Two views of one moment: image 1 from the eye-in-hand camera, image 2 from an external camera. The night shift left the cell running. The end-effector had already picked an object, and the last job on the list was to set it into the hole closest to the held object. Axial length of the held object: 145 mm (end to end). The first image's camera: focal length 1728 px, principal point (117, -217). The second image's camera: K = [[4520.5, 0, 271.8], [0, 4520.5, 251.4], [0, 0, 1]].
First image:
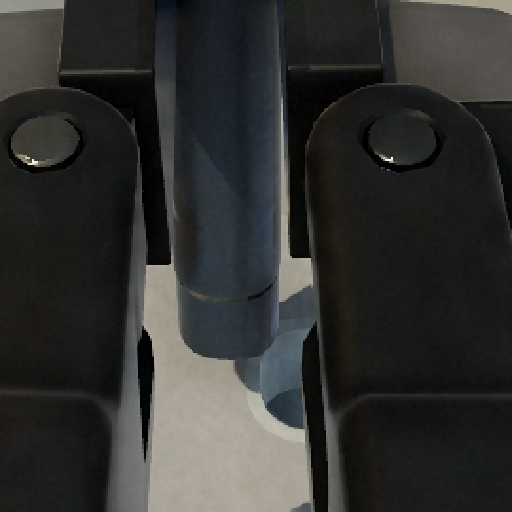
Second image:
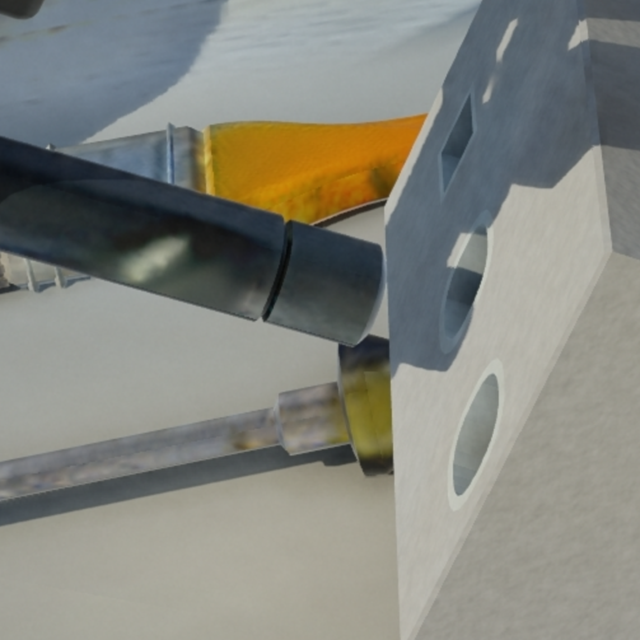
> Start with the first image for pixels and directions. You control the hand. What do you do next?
Tilt the object's tail end 2.6 degrees closer to the camera, pivoting on its leading end. Shift the object 10 mm right. Then guide it straight in.
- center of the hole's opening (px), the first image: (315, 378)
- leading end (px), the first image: (228, 322)
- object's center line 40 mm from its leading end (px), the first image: (222, 67)
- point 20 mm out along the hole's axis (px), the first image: (318, 275)
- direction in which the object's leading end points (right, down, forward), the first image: [0.05, 0.79, 0.61]
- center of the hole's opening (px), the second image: (465, 281)
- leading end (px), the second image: (375, 298)
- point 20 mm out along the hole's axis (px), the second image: (296, 227)
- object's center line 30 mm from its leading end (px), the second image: (109, 224)
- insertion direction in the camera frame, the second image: [0.93, 0.30, 0.20]
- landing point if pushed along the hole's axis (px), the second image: (470, 328)
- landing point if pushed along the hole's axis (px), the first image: (230, 377)
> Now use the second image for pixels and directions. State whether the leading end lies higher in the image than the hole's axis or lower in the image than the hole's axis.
lower
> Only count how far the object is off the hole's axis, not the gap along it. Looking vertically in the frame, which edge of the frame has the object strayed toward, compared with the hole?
The bottom edge
